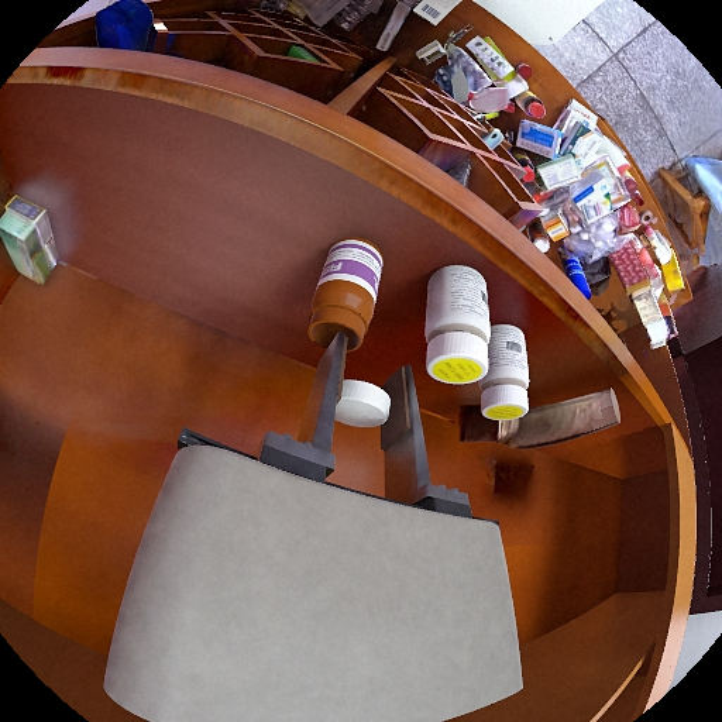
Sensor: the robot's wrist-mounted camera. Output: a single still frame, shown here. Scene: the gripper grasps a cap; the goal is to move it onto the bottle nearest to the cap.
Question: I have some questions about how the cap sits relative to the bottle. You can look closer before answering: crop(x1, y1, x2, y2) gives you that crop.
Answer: crop(290, 240, 480, 430)
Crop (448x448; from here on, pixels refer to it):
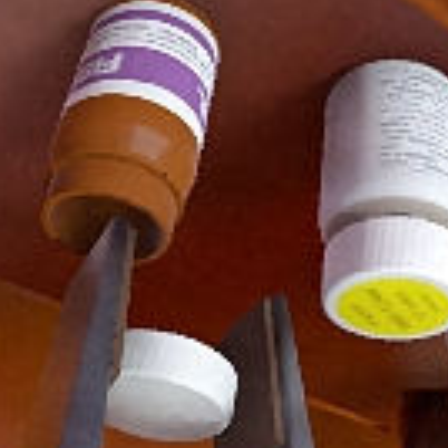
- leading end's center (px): (160, 371)
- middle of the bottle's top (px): (104, 230)
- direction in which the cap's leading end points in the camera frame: [0.18, -0.81, 0.56]
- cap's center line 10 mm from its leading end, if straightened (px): (153, 409)
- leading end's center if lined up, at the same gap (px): (80, 324)
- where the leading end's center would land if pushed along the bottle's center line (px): (177, 281)

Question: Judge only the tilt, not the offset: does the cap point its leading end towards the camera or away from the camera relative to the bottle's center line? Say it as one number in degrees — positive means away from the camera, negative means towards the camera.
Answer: +5.7

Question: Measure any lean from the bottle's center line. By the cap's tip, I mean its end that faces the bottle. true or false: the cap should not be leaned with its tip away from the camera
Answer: true

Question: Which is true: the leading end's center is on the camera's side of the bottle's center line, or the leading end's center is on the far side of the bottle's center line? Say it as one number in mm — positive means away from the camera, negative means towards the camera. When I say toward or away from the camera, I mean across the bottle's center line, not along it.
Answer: +17

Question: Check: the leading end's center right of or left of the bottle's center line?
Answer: right

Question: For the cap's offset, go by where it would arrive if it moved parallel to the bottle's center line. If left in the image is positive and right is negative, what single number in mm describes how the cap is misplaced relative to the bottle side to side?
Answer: -20 mm
